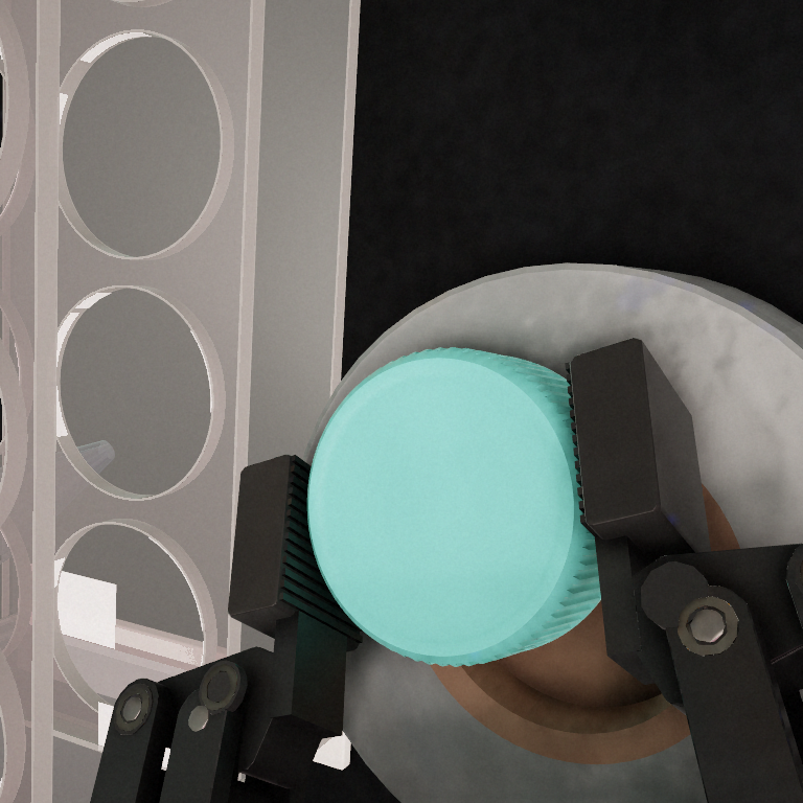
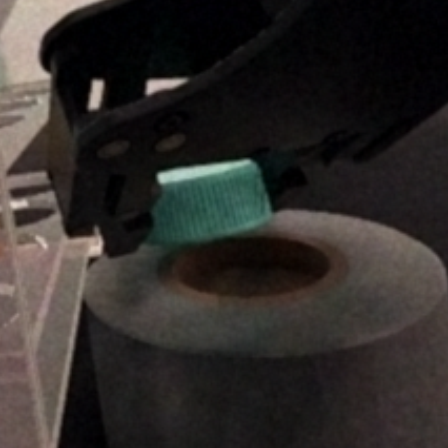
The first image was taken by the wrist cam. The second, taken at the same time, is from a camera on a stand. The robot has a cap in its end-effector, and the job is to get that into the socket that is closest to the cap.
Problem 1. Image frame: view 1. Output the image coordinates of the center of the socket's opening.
[563, 591]

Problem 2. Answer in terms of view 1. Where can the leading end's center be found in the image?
[485, 502]

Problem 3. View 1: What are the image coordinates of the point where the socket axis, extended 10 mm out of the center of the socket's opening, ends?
[537, 616]

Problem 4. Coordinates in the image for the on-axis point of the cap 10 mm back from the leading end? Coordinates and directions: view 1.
[447, 504]

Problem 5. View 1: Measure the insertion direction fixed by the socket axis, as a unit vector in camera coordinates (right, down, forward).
[0.43, -0.10, 0.90]

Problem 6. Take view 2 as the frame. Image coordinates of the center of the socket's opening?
[248, 263]

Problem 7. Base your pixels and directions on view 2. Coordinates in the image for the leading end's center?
[202, 227]

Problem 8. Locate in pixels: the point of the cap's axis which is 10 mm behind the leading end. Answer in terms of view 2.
[192, 187]

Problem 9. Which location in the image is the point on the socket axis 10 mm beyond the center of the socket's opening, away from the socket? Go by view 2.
[242, 221]

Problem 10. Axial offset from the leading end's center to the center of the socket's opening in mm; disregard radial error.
5.9 mm

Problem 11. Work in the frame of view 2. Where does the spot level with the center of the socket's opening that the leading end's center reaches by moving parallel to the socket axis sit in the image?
[205, 250]

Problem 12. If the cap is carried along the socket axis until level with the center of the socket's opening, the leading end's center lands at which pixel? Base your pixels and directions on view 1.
[502, 493]

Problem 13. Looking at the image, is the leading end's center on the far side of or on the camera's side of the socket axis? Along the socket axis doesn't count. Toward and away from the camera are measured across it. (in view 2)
Far side

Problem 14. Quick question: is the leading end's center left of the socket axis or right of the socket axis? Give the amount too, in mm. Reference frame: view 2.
Left, 9.5 mm

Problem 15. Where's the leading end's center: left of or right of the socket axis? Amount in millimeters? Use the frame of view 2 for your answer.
Left, 9.5 mm

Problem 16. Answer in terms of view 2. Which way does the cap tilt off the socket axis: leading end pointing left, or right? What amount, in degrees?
Right, 5 deg

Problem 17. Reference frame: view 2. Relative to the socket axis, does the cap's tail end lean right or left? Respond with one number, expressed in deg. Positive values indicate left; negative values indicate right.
5

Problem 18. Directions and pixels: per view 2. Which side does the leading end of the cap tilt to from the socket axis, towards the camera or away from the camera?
Towards

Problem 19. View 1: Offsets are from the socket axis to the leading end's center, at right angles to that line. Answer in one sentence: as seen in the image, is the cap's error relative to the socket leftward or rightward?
Its error is leftward.

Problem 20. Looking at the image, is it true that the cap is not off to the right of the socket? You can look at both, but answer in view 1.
Yes

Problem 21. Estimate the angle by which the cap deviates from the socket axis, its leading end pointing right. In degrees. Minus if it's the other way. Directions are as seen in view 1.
4
